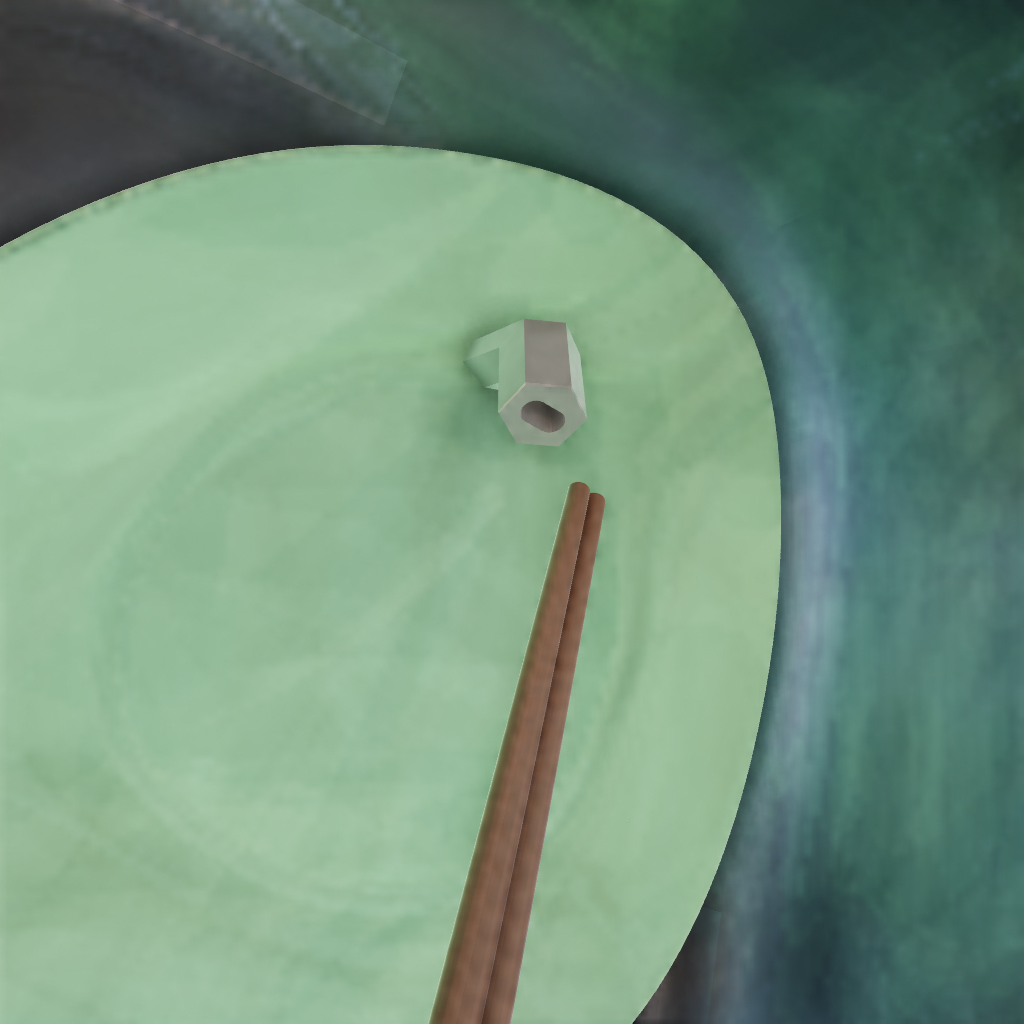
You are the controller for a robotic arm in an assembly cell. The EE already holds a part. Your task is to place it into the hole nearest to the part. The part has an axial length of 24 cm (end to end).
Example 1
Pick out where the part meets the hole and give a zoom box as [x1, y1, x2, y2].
[420, 320, 740, 640]
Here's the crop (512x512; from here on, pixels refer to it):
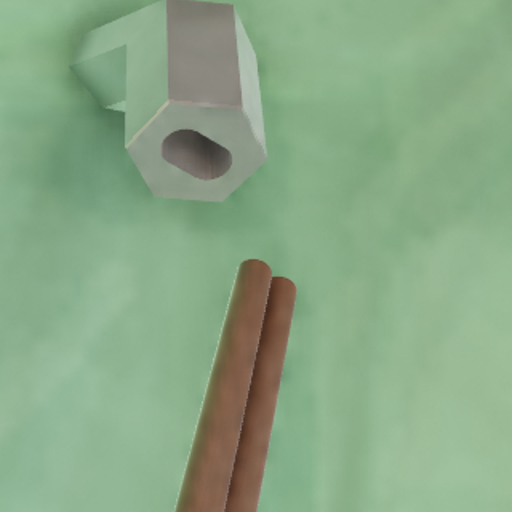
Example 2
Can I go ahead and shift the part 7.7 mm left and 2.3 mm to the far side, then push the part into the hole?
Not yet. Swing the part's rear end 14° right, pivoting on its leading end. Then make that move, and guide it straight in.
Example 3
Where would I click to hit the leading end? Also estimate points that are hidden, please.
(268, 276)
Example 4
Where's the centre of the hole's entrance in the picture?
(196, 155)
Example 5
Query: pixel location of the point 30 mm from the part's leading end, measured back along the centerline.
(217, 505)
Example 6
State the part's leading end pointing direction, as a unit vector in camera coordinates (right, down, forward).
[0.23, -0.76, 0.60]
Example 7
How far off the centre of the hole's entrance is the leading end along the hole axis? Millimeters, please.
24.5 mm
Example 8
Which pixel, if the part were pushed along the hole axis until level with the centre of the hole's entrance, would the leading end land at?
(254, 137)
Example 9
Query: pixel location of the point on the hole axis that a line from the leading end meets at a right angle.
(202, 294)
